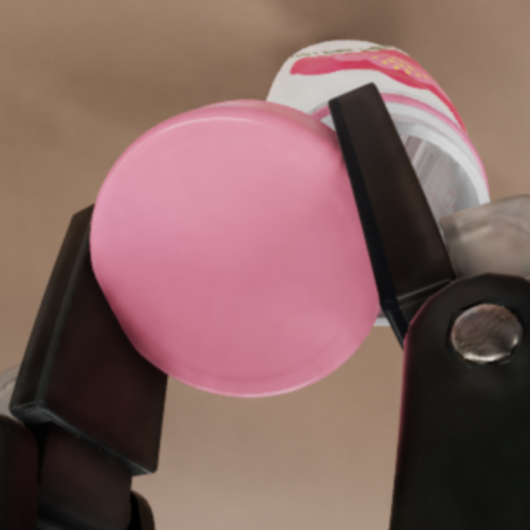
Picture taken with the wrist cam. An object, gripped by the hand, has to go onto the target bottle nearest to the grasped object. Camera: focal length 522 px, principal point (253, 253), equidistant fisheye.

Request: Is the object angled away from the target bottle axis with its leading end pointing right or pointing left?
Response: right

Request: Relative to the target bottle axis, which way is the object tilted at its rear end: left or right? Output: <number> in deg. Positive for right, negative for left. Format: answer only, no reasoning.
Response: -5

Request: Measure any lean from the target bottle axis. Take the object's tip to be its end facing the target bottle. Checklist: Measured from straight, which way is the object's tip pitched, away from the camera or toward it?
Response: The tip is pitched 3° away from the camera.

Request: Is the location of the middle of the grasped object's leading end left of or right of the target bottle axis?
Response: left

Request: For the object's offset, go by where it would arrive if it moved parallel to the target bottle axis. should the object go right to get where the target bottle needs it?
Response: yes

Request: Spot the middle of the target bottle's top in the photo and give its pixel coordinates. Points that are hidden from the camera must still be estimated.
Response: (388, 231)

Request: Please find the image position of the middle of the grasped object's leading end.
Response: (247, 240)

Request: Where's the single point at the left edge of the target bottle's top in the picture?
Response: (277, 232)

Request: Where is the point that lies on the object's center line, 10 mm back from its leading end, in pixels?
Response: (231, 263)

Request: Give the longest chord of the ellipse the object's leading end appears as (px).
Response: 272

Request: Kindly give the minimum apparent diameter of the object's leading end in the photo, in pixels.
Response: 254

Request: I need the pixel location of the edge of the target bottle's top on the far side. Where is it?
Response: (383, 328)

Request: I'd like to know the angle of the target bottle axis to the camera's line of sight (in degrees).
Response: 21

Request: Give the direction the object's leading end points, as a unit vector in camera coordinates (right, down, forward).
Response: [0.20, -0.32, 0.93]

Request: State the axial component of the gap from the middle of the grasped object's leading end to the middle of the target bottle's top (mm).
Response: 6.5

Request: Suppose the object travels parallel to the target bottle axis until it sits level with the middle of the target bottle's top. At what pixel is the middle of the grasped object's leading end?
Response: (253, 225)

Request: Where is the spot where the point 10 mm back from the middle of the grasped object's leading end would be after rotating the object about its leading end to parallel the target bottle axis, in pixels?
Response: (237, 267)
